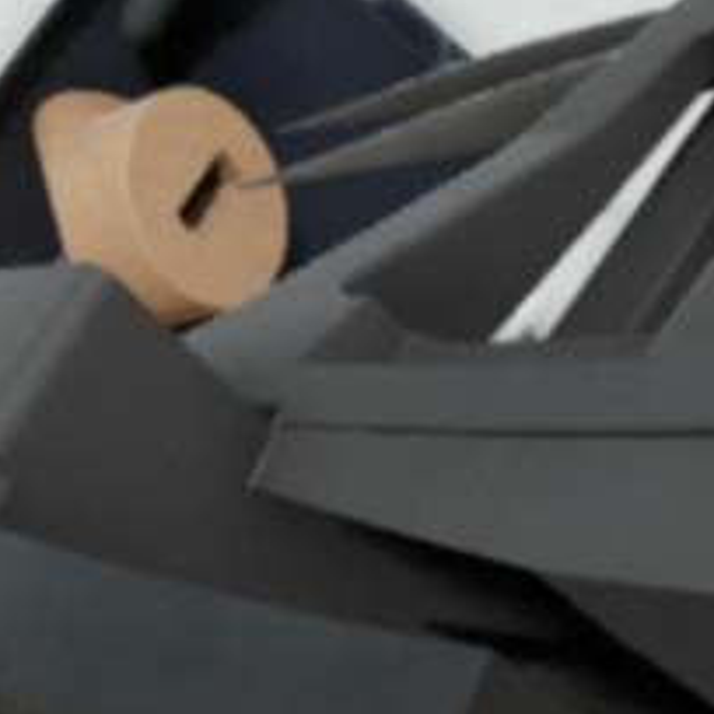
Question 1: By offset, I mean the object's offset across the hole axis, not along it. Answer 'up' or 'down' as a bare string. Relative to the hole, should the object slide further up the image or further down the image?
down

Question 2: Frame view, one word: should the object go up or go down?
down

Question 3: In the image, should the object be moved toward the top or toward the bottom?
Bottom

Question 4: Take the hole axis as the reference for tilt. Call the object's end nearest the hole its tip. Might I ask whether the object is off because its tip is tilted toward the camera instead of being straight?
No

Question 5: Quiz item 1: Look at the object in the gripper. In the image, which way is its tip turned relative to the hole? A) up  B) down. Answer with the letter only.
A

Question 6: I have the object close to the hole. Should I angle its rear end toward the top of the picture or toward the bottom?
Top

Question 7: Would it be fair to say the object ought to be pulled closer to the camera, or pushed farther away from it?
pushed

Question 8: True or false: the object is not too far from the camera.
True

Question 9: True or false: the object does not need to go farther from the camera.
False
